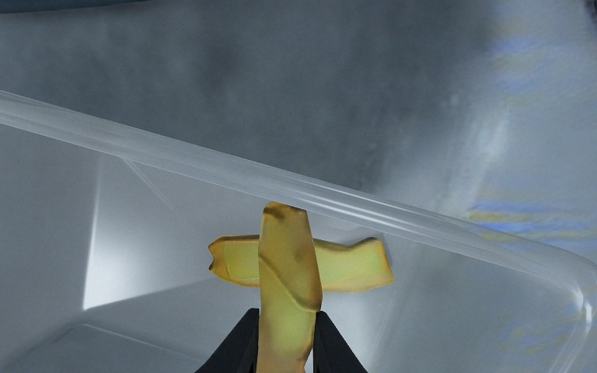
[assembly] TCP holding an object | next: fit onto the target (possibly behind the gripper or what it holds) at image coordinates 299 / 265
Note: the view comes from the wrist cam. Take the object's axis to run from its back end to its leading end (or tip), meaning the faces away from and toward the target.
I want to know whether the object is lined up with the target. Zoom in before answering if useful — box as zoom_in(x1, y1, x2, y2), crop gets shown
zoom_in(110, 3, 480, 373)
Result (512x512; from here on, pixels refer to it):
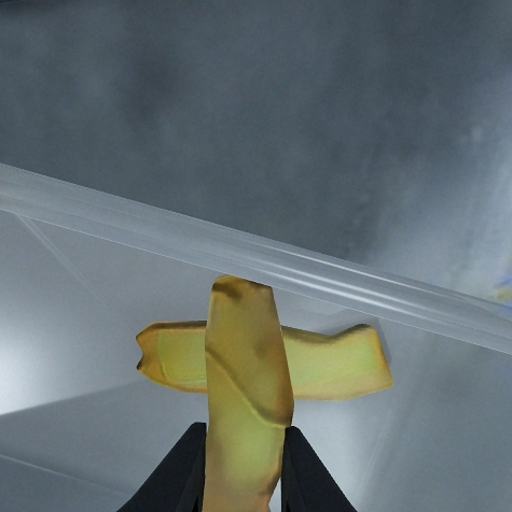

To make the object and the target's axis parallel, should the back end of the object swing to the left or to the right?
Left
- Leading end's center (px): [245, 433]

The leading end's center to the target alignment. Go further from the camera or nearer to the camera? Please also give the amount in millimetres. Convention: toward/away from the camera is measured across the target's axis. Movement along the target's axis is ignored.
1.9 mm nearer
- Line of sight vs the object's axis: 43°
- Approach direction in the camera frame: [0.10, -0.24, 0.97]

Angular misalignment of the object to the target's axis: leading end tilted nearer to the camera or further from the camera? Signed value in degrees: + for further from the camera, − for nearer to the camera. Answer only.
-6
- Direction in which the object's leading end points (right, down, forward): [-0.01, -0.35, 0.94]
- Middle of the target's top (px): [261, 363]
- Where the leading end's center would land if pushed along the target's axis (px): [259, 369]
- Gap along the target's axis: 30.3 mm
